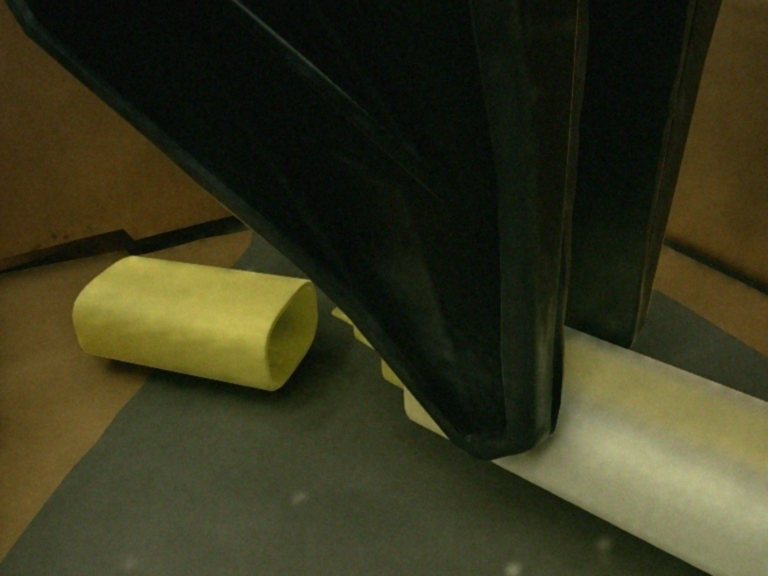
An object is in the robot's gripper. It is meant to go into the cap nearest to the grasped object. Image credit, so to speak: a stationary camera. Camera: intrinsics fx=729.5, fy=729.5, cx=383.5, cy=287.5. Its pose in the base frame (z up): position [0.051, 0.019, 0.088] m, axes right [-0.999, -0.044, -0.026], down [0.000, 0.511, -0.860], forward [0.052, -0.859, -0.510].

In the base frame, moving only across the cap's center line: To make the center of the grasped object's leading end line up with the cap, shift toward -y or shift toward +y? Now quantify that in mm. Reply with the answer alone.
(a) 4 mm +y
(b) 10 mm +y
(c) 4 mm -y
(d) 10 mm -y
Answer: c
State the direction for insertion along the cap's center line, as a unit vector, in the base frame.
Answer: [0.96, -0.27, 0.00]
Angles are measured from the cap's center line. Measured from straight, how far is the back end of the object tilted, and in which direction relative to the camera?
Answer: 17°, toward the camera
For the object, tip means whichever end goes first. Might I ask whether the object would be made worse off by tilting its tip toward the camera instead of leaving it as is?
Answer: No
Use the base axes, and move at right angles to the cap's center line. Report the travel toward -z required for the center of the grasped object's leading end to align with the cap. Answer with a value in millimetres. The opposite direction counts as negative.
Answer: +10
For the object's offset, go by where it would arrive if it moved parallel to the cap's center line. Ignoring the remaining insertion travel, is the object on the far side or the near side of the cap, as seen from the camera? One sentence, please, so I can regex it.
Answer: It is on the near side.
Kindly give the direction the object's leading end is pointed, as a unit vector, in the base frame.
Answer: [0.80, -0.60, 0.01]
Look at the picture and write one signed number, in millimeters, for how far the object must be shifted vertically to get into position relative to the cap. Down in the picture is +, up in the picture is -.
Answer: +6 mm
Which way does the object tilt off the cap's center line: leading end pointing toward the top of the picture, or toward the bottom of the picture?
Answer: up
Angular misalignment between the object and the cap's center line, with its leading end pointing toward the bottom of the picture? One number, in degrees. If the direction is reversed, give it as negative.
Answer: -13
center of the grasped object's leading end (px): (340, 307)
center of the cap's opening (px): (293, 333)
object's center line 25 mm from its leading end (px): (460, 360)
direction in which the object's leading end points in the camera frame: [-0.77, -0.31, 0.55]
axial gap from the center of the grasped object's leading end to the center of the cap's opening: 12 mm
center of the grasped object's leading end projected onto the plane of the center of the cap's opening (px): (279, 298)
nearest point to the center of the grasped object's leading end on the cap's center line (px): (351, 343)
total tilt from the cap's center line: 21 deg
